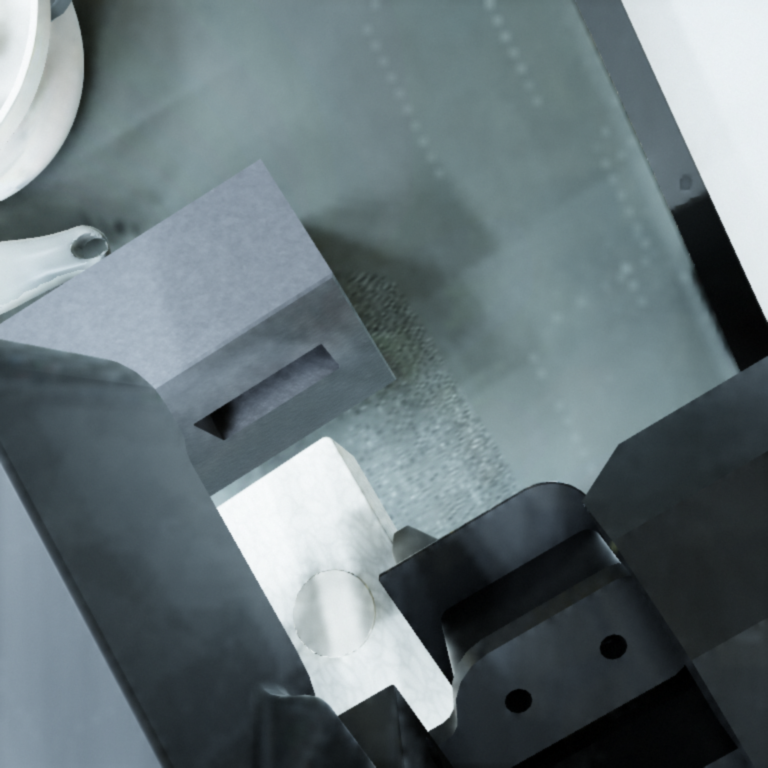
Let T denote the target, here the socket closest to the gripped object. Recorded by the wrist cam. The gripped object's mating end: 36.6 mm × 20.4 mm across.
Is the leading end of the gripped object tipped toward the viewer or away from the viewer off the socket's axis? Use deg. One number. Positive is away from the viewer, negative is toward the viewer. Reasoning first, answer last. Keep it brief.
If it were straight, the gripped object would be seen about 75° from end-on
It's seen about 71° from end-on
Its tail end leans 75 - 71 = 4° toward the viewer, so its leading end points away from the viewer
Answer: +4
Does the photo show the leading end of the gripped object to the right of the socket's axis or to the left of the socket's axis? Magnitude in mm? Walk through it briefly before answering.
Leading end at (277,484), socket at (270,394)
Gap along the axis ≈ 23.7 mm
Pushed straight in, it lands at (233,403)
Its miss has a component of 36.8 px to the left
Scale that way ≈ 3.97 px/mm
Offset = 36.8 / 3.97 = 9.3 mm
Answer: left, 9.3 mm
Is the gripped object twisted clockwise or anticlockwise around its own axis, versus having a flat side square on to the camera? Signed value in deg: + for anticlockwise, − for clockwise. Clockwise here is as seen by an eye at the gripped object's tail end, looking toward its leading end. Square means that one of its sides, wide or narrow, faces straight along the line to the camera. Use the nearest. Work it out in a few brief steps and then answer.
Across its leading end, its midline runs from (214,524) to (340,443)
Square to the camera, that would run from (209,521) to (343,447)
So it's rolled about 13° anticlockwise
Answer: +13
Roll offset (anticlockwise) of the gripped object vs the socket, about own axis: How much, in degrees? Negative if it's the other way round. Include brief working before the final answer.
Across its leading end, its midline runs from (214,524) to (340,443)
Matched to the socket, that would run from (213,524) to (340,443)
So it's rolled about 1° anticlockwise
Answer: +1
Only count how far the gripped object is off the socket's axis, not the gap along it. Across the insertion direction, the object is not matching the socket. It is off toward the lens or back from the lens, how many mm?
Toward the lens, 6.6 mm.
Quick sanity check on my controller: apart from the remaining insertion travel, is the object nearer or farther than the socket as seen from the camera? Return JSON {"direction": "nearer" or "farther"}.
{"direction": "nearer"}
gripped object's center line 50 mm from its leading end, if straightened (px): (381,674)
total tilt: 4 deg
